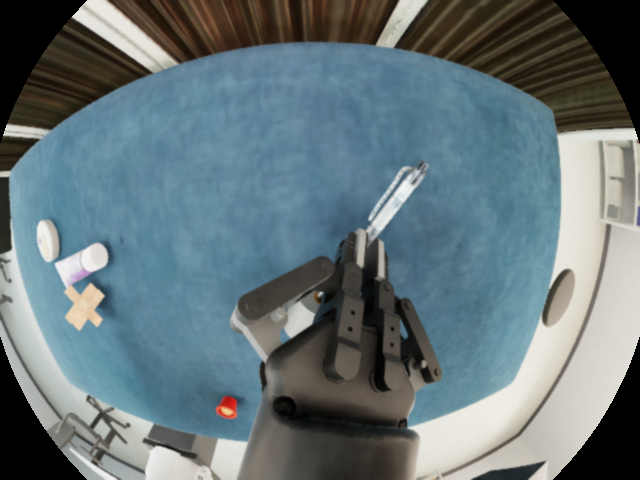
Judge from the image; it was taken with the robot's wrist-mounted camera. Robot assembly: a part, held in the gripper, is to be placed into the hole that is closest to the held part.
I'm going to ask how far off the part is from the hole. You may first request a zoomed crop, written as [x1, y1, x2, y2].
[270, 240, 370, 340]
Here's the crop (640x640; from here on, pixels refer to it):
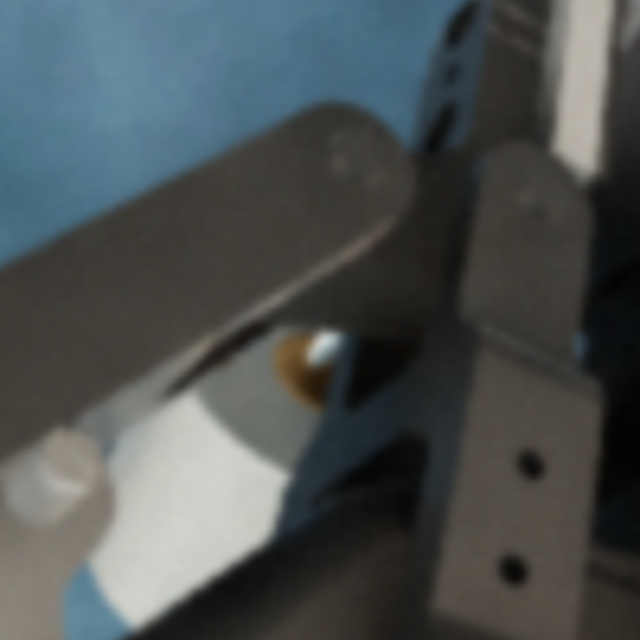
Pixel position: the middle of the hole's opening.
[329, 375]
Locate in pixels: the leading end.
[317, 358]
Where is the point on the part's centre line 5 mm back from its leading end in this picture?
[334, 337]
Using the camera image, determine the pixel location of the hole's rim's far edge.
[343, 348]
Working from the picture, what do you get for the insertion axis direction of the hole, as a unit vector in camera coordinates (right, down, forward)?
[-0.38, 0.81, 0.44]
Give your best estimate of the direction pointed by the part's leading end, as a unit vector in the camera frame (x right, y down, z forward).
[-0.49, 0.72, 0.49]
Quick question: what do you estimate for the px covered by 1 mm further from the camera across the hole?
4.4
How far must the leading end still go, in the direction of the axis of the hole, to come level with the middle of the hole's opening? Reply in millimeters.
1.4 mm
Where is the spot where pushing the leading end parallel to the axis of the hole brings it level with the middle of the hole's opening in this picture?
[313, 364]
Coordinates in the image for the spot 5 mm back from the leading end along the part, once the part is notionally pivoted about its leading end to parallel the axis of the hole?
[330, 334]
